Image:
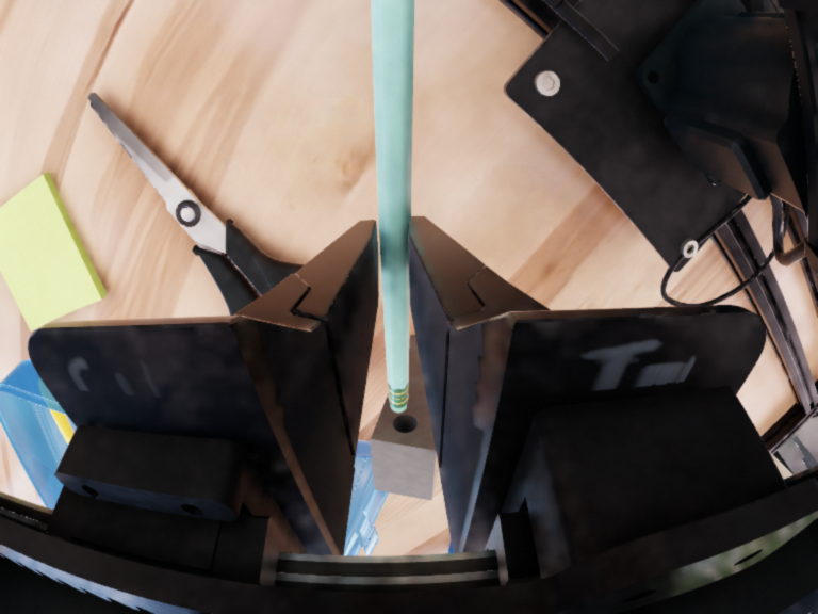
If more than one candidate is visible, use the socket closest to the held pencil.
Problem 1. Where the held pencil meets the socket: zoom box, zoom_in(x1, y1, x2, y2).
zoom_in(330, 310, 460, 440)
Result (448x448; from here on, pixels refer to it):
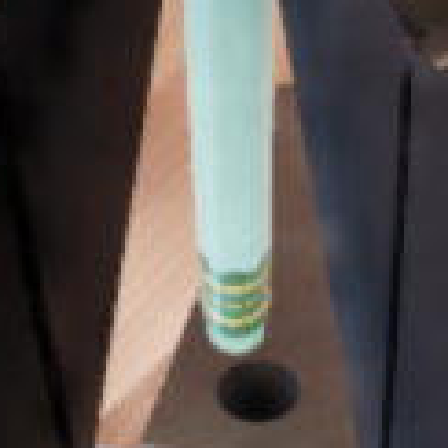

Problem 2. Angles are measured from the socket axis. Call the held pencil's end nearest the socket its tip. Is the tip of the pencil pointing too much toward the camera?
No

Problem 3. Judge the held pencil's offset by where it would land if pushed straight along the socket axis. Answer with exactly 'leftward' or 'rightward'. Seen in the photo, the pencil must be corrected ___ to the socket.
rightward

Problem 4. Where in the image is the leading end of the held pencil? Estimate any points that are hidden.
[236, 332]

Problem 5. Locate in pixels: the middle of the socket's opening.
[258, 390]

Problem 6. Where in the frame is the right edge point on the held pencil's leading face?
[264, 332]

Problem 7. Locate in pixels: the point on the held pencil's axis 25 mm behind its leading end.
[233, 213]

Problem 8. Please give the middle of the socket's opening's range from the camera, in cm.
17.3 cm

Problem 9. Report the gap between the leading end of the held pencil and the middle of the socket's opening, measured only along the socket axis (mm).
9.5

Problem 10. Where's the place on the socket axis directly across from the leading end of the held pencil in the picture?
[258, 333]
